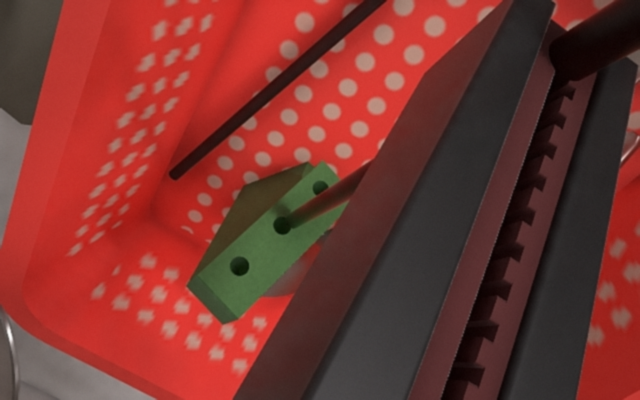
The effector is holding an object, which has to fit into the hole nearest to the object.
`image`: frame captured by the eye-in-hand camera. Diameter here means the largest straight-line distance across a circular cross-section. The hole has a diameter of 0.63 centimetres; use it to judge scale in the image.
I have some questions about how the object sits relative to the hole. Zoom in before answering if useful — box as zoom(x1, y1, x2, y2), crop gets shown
zoom(250, 170, 350, 270)
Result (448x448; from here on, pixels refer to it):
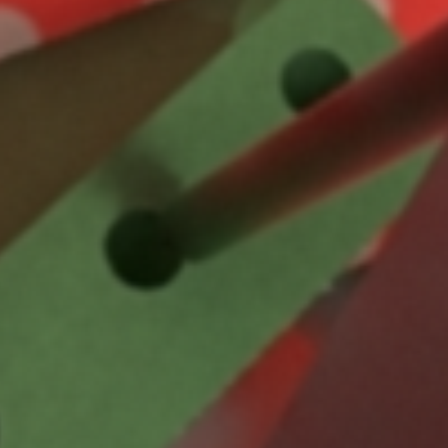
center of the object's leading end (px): [192, 227]
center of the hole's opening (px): [144, 249]
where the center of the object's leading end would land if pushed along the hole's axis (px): [181, 236]
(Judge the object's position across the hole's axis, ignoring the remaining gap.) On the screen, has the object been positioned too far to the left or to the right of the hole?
It has been positioned too far to the right.
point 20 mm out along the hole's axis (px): [228, 182]
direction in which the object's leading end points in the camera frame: [-0.29, 0.18, 0.94]
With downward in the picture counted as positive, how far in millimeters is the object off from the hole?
-1.3 mm
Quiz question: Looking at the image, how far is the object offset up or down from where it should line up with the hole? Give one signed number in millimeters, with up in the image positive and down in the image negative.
+1.3 mm
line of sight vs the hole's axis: 21 degrees
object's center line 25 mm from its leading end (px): [284, 173]
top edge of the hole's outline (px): [145, 208]
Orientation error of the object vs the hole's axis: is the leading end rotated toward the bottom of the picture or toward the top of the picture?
up
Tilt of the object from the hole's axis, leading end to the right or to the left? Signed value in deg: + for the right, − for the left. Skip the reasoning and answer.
+3
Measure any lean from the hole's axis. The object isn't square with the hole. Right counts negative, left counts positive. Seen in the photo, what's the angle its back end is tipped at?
3°
